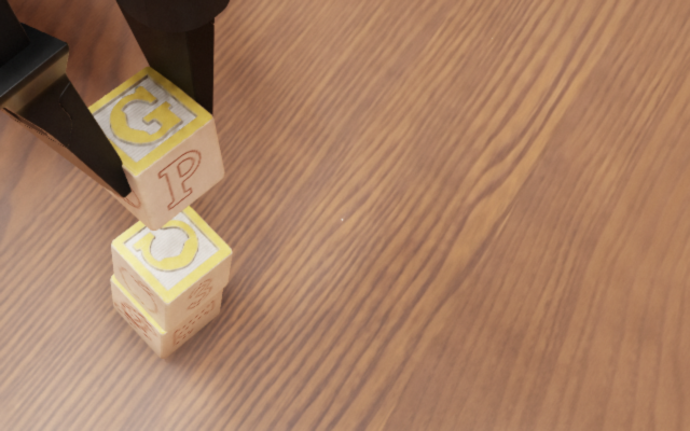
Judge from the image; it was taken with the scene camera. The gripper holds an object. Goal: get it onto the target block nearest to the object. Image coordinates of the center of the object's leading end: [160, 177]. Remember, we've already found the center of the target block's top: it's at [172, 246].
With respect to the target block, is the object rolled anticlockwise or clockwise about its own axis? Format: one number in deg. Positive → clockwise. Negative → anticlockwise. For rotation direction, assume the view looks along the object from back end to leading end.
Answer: 0
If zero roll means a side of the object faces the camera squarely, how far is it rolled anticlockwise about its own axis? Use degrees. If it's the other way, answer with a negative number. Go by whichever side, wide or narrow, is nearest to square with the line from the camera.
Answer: 27
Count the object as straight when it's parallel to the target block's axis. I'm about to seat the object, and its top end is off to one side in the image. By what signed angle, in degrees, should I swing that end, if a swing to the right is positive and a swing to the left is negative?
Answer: 10°
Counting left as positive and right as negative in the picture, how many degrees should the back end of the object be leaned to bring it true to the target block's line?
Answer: -10°
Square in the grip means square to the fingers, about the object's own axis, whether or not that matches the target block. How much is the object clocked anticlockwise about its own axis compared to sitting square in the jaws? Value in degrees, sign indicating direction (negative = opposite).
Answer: -5
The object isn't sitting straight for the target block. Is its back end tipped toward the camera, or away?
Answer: Away
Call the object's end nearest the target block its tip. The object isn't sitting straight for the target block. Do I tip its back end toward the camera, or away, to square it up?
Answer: Toward
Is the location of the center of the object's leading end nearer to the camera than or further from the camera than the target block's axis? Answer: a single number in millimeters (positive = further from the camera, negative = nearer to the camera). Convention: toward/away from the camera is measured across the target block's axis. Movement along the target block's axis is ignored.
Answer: 9.1
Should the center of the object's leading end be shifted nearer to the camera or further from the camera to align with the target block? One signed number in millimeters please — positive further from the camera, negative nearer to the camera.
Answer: -9.1
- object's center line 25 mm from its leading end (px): [145, 128]
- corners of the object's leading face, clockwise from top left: [93, 178], [166, 124], [227, 176], [154, 234]
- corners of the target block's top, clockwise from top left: [108, 242], [176, 191], [235, 251], [167, 305]
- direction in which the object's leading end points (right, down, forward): [0.02, 0.55, 0.84]
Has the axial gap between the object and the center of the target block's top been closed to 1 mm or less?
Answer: no
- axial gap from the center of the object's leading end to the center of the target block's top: 33.5 mm
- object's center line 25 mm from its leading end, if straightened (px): [160, 137]
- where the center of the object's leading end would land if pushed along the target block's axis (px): [160, 222]
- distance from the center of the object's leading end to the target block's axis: 10.0 mm
